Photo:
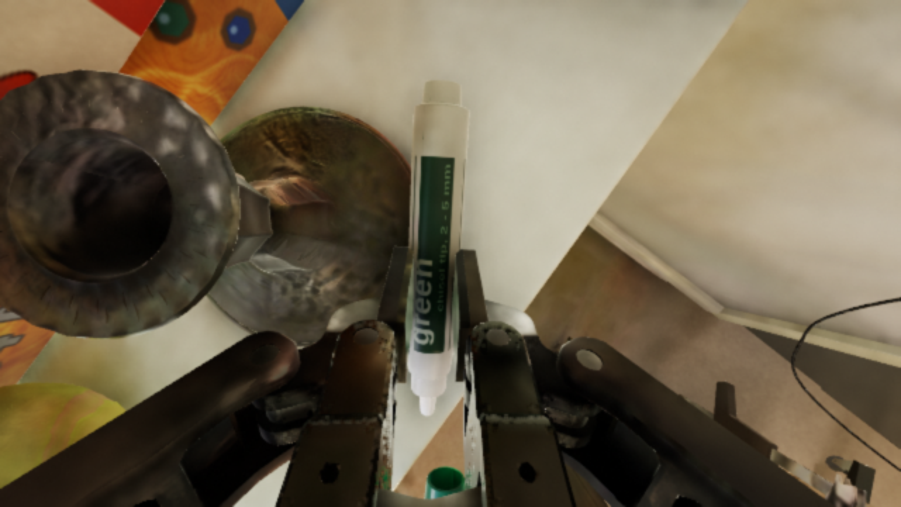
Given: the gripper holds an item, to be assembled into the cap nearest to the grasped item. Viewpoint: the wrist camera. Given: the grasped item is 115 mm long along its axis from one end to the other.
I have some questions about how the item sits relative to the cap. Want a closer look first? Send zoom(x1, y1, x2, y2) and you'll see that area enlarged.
zoom(250, 227, 530, 507)
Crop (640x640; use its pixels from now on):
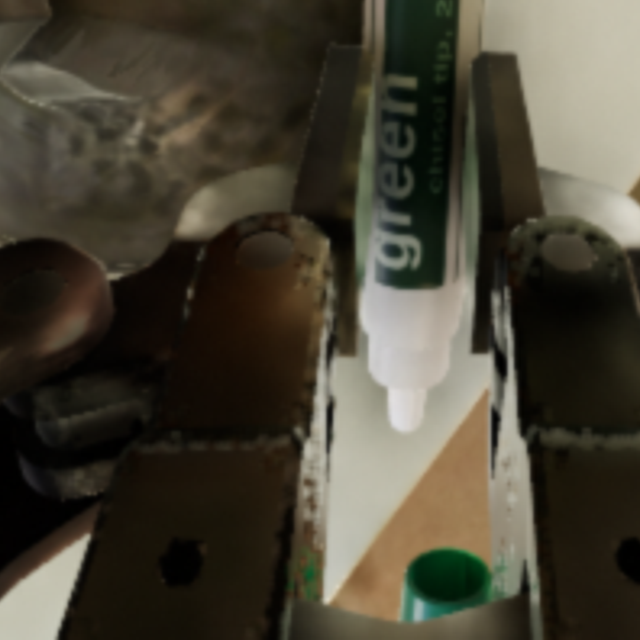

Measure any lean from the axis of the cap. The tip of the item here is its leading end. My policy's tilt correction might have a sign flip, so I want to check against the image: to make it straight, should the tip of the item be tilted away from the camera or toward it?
The tip should be tilted toward the camera.

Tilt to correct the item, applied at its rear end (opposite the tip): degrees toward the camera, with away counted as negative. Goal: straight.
-12.0°

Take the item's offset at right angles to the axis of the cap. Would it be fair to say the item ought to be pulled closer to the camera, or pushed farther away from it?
pushed

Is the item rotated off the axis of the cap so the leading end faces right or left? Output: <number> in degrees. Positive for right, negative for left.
-1.0

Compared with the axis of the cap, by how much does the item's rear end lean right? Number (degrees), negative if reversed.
1.0
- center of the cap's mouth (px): x=448, y=574
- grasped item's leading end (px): x=405, y=431
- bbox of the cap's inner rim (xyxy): [410, 550, 486, 601]
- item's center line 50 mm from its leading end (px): x=419, y=145
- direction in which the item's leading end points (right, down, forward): [-0.06, 0.97, 0.24]
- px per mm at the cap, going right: 5.8
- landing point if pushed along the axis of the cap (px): x=399, y=596
